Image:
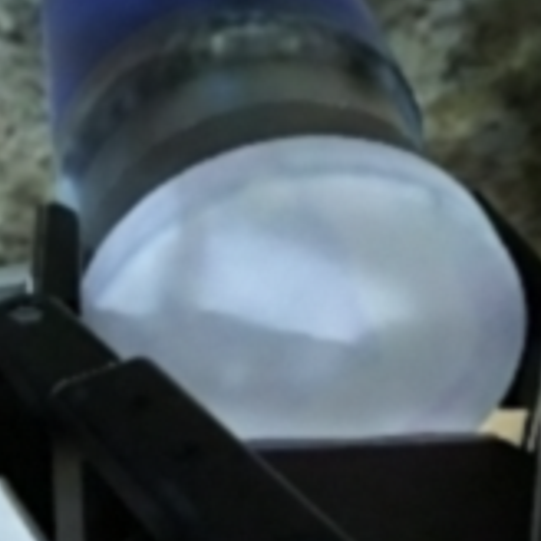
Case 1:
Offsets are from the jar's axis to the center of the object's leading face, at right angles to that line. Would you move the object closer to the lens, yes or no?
Yes
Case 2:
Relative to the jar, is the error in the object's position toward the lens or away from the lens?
Away from the lens
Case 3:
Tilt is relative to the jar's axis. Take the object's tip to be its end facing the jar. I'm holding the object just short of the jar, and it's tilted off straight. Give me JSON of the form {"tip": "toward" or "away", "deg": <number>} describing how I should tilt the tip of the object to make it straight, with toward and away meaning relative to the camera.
{"tip": "toward", "deg": 10}
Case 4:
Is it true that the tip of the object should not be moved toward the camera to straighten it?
No
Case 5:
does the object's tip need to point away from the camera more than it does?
no
